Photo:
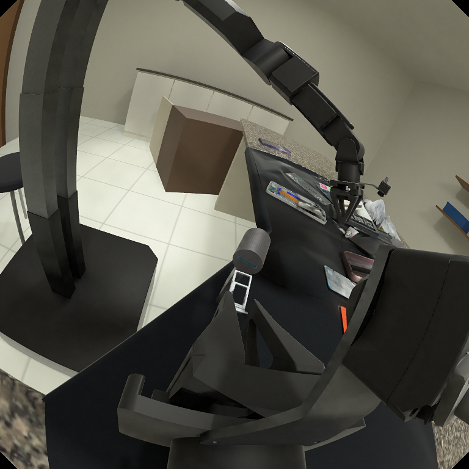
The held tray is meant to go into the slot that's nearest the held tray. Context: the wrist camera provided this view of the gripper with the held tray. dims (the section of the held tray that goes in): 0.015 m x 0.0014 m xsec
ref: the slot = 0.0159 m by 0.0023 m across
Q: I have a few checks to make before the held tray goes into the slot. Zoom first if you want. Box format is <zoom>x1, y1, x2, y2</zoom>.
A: <zoom>200, 220, 300, 320</zoom>
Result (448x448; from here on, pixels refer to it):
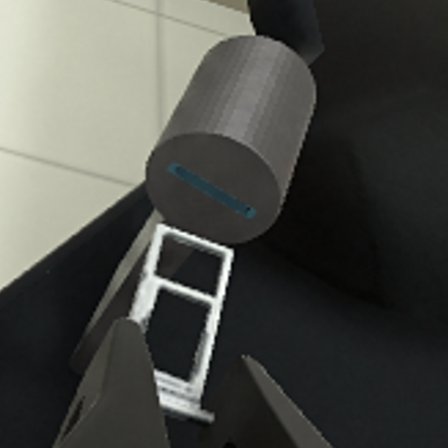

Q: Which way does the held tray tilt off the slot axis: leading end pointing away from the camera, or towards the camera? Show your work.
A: Leading end at [195, 237]
20 mm back along its center line: [171, 339]
If it were straight, that would be at [161, 314]
The difference has a component of 24.7 px away from the camera
At about 4.05 px/mm, that's 24.7 / 4.05 = 6.1 mm
Its rear end leans asin(6.1 / 20) = 18° that way, so its leading end points towards the camera
So: towards

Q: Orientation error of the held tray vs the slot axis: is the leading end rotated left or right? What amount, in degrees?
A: 9° left
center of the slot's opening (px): [211, 190]
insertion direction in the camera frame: [0.30, -0.49, 0.82]
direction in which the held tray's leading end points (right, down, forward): [0.22, -0.76, 0.61]
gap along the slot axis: 14.0 mm
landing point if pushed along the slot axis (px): [215, 190]
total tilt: 20°
